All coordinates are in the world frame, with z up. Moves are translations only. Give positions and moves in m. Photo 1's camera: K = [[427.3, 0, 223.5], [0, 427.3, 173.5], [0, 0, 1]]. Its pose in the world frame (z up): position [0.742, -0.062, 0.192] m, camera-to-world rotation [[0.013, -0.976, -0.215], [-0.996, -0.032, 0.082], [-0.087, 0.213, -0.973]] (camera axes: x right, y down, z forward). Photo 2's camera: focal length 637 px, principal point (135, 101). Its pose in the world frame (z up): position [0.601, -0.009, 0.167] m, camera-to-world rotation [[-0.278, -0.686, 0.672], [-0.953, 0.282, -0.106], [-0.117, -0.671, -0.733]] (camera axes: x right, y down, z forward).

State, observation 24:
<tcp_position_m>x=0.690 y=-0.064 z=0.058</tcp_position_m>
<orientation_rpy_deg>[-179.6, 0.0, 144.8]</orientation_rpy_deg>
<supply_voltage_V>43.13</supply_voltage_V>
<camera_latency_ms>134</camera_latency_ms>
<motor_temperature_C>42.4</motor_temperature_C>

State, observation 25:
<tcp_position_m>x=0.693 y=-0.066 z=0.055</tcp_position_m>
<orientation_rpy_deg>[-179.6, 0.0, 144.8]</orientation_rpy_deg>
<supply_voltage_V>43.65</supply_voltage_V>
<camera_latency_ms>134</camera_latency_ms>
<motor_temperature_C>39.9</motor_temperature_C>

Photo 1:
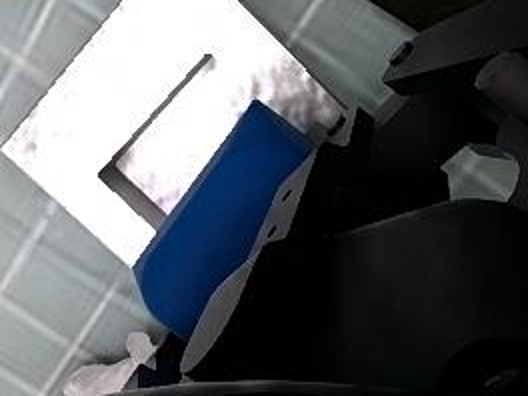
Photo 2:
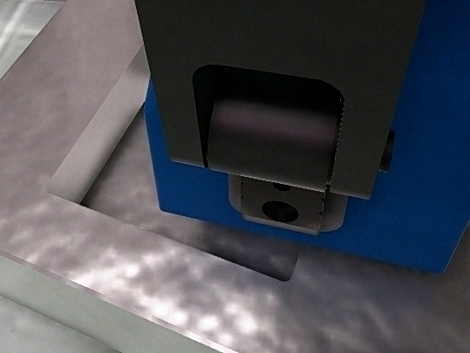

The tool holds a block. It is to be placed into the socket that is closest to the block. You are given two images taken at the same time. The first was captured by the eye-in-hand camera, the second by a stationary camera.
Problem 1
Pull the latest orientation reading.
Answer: [-179.6, 0.0, 144.8]

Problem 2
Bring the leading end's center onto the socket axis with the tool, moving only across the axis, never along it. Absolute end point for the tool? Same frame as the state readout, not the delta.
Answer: x=0.707 y=-0.042 z=0.055
